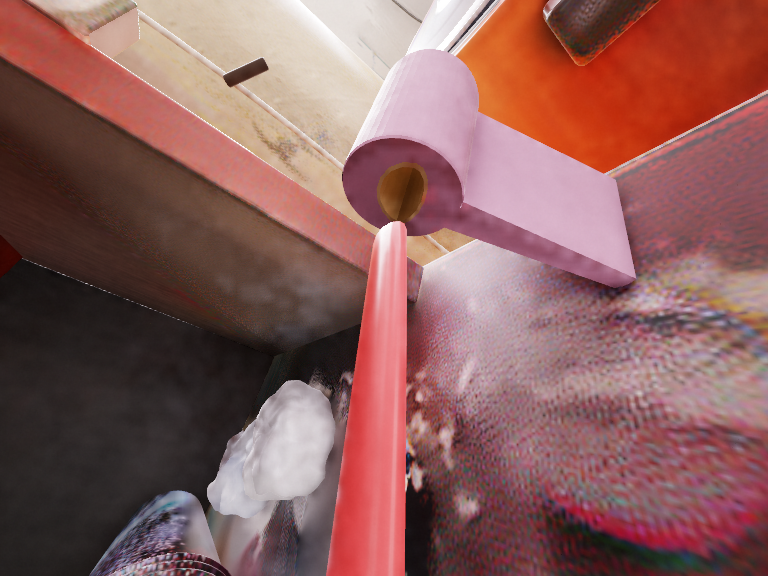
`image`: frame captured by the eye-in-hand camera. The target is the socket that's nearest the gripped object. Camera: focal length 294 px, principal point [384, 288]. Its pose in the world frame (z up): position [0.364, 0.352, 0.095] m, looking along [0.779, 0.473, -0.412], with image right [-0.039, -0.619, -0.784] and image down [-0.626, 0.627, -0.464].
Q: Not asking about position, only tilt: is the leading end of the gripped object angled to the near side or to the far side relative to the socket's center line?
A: Far side
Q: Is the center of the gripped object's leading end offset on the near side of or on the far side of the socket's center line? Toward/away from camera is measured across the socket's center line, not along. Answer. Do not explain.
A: Near side
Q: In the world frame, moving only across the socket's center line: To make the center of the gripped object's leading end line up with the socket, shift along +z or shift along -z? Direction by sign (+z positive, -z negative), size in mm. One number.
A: -2
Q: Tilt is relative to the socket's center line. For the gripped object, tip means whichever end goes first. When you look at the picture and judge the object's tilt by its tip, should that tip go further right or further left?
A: The tip should go further right.
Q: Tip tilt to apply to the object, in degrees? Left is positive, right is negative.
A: -9°
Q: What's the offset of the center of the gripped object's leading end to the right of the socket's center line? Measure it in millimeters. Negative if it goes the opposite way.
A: 1
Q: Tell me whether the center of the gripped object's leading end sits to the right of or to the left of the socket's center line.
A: Right
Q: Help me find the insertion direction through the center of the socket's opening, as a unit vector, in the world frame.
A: [0.89, -0.45, 0.00]
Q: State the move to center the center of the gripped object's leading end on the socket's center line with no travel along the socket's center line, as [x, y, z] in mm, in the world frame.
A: [2.5, 5.0, -1.9]
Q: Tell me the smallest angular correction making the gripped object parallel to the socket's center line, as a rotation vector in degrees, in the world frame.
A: [1, 3, -14]
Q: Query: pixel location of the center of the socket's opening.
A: [400, 195]
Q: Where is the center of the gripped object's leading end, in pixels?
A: [388, 243]
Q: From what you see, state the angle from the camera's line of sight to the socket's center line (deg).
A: 44
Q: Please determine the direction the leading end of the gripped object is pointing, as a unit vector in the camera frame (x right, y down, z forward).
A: [0.06, -0.77, 0.63]
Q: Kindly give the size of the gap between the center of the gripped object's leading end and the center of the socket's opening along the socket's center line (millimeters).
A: 21
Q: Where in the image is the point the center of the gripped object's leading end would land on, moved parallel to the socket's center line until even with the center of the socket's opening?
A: [408, 179]
